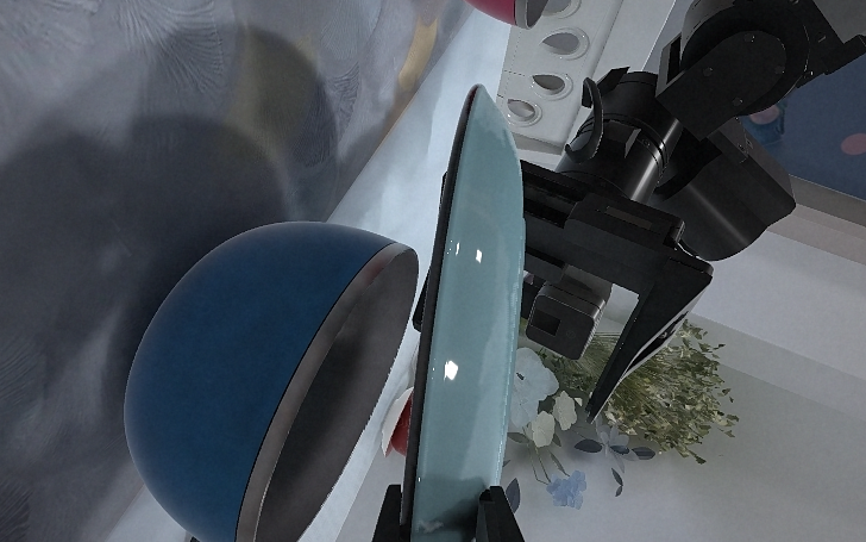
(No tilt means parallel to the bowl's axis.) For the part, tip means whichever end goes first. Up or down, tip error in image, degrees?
Down 15.3°
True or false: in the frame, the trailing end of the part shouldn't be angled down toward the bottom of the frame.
False
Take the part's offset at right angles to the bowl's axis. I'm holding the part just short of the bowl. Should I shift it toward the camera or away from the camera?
I should shift it away from the camera.
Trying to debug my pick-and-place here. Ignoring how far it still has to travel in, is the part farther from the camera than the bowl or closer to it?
Closer
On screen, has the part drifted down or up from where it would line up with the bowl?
Up
